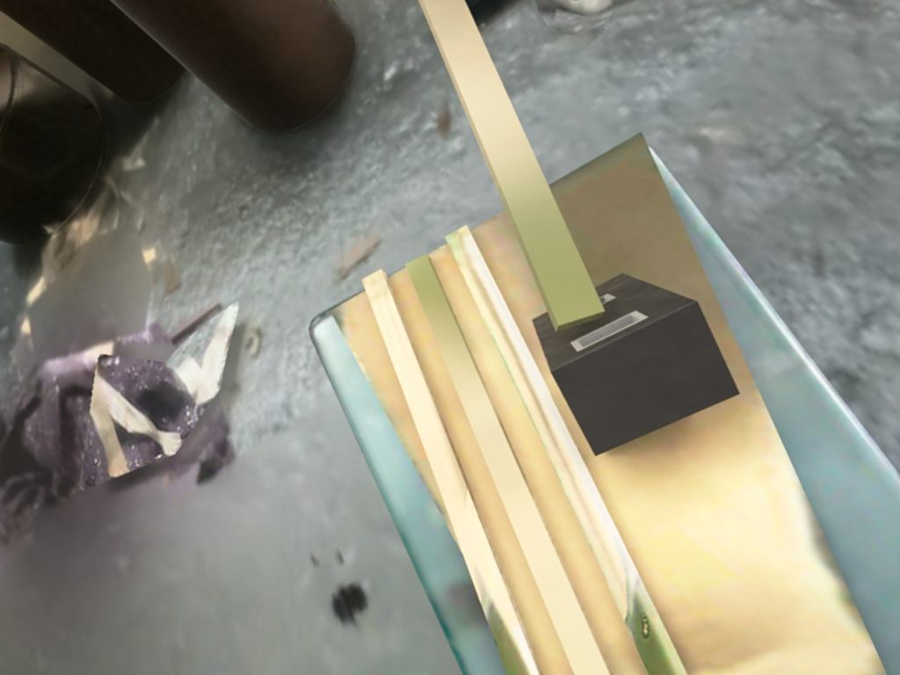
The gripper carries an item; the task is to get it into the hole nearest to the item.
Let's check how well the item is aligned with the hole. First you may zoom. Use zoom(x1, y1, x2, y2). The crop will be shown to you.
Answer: zoom(490, 130, 750, 390)
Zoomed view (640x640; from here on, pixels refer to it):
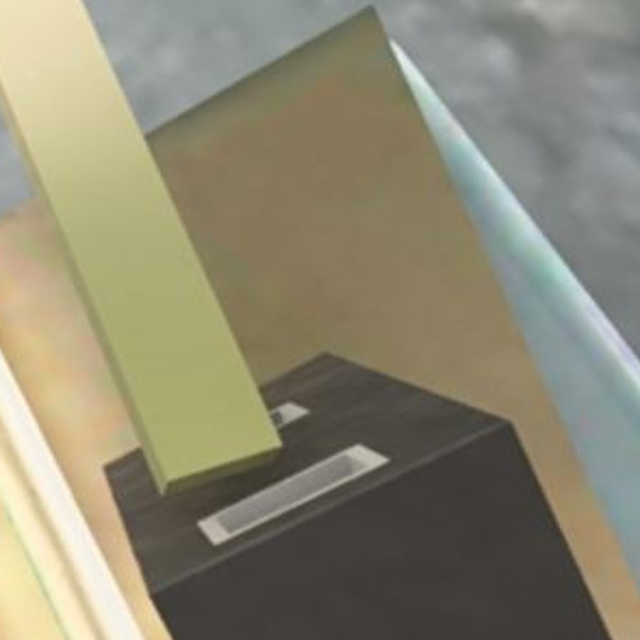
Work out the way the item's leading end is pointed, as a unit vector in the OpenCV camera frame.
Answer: [0.31, 0.91, -0.27]
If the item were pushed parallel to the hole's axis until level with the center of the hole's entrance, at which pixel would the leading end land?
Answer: (239, 508)
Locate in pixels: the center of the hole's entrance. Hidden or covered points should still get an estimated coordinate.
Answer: (288, 493)
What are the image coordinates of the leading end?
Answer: (222, 474)
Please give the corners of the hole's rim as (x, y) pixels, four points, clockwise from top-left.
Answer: (214, 517), (347, 452), (369, 466), (226, 535)
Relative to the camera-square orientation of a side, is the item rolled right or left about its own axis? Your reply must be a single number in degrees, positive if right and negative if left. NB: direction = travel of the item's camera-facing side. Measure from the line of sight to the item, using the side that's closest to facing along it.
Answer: 13
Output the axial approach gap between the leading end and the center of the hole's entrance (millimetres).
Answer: 4.8 mm
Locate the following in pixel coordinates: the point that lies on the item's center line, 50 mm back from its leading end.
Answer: (78, 143)
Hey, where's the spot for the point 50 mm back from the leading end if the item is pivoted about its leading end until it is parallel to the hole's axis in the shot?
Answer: (33, 106)
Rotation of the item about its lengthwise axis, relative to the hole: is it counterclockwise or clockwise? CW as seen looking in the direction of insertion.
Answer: Counterclockwise
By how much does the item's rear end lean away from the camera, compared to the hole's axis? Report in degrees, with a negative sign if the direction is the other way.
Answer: 26
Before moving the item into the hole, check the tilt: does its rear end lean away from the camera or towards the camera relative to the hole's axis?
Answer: Away
